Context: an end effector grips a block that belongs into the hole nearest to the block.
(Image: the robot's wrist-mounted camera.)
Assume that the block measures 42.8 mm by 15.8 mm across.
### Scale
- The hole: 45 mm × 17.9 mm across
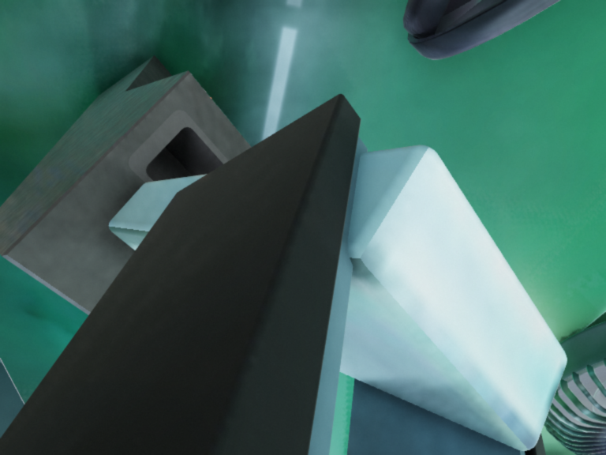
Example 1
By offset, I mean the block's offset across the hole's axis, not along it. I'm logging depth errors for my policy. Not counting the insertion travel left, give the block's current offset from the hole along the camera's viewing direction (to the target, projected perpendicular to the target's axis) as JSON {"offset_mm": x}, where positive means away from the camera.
{"offset_mm": -8}
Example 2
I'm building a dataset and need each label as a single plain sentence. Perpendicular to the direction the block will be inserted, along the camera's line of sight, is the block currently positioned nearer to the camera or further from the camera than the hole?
It is positioned nearer to the camera.
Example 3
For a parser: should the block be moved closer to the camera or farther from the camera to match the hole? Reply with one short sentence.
It should be moved farther from the camera.
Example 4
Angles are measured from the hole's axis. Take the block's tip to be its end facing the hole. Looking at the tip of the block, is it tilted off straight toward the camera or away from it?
Away
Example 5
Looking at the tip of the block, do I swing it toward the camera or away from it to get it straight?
Toward
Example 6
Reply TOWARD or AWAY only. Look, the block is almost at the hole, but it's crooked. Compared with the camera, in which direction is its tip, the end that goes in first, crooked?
AWAY
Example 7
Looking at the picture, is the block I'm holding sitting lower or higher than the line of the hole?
lower
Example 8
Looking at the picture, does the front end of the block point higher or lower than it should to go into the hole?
lower
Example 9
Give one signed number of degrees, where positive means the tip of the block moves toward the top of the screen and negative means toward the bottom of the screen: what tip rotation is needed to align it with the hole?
5
